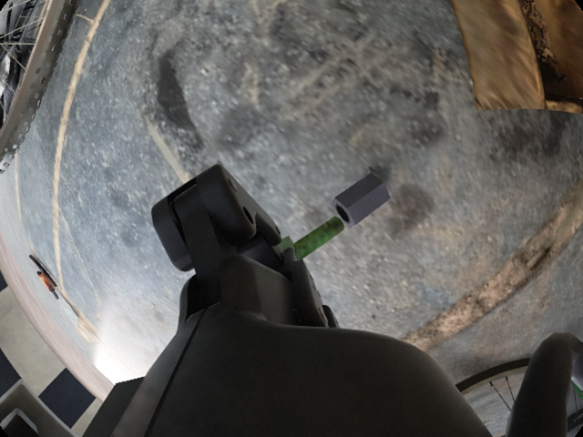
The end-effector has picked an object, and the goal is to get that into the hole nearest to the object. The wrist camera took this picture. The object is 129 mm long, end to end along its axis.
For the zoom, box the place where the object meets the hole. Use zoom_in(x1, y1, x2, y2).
zoom_in(270, 170, 370, 270)
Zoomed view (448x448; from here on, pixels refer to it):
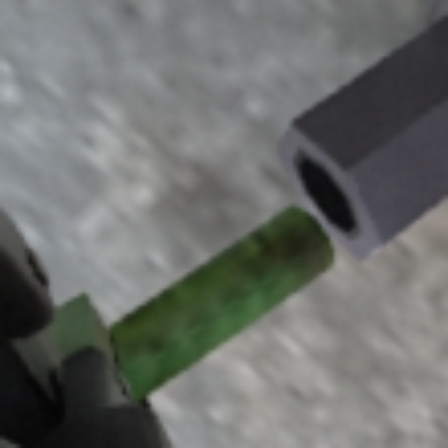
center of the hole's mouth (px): (326, 195)
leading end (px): (314, 234)
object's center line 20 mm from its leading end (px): (218, 300)
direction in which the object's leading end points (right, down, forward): [0.82, -0.52, 0.24]
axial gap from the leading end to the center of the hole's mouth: 5.6 mm
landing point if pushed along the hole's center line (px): (340, 215)
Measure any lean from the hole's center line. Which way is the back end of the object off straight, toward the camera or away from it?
Toward the camera, by 6°.
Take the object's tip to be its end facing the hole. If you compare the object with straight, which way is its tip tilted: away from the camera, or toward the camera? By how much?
Away from the camera, 6 degrees
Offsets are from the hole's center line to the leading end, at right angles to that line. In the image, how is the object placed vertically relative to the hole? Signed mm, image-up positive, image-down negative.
-4.1 mm
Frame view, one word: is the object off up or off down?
down
